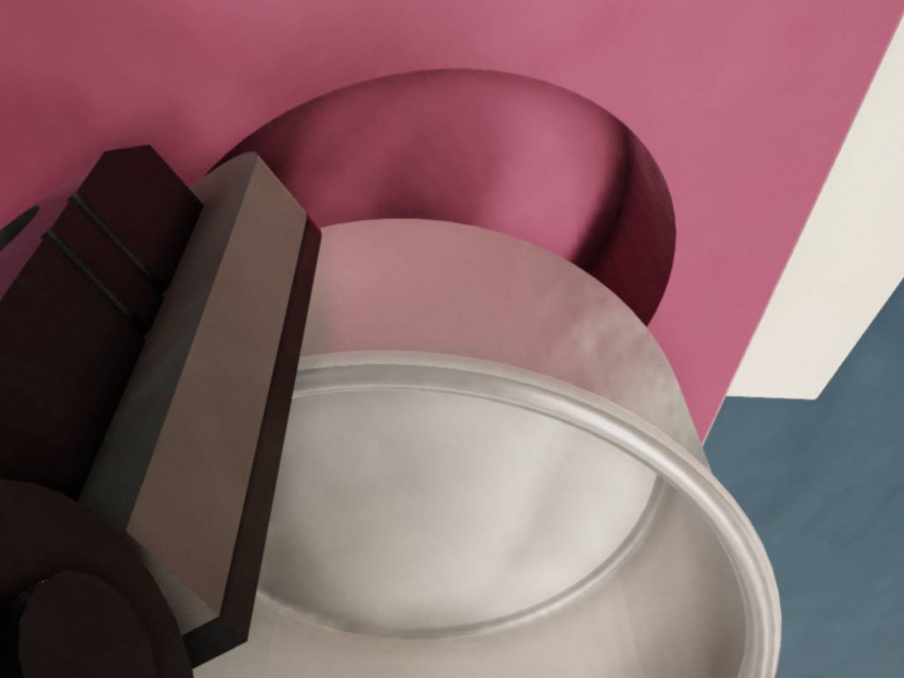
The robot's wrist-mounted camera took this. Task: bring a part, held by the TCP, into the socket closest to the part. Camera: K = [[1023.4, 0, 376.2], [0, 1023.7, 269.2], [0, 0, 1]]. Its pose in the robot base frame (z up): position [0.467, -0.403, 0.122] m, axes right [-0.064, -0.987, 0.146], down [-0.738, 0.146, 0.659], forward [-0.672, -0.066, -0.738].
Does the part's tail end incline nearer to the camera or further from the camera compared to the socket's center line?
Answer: Nearer
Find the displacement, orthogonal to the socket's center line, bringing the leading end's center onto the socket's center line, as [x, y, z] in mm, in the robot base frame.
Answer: [3.5, -4.2, 0.0]
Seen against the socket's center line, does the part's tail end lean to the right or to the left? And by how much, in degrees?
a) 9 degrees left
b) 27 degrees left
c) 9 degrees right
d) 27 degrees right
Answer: a
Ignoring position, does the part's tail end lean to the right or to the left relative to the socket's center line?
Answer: Left
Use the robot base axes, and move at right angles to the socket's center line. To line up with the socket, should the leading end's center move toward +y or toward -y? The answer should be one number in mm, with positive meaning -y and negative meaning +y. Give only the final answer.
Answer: 4
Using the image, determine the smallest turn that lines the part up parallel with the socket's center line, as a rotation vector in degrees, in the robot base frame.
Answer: [11, -12, 0]
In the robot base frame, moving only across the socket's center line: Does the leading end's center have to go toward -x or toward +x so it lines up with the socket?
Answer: +x
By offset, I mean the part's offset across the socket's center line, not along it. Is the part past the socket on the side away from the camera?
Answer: Yes
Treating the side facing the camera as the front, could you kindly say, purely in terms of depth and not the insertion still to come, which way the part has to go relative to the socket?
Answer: Toward the front
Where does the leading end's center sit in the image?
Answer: (405, 453)
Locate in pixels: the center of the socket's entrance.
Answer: (421, 298)
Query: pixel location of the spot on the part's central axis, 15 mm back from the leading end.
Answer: (399, 589)
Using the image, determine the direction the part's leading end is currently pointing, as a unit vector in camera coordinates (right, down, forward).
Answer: [0.06, -0.51, 0.86]
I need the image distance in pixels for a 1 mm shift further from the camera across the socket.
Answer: 7.5
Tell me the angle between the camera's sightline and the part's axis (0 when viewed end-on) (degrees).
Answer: 41 degrees
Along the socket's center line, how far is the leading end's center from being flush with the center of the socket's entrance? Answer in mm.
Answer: 15 mm
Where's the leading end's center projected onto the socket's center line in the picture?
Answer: (452, 419)
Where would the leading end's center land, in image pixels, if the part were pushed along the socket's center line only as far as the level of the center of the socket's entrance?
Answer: (379, 330)
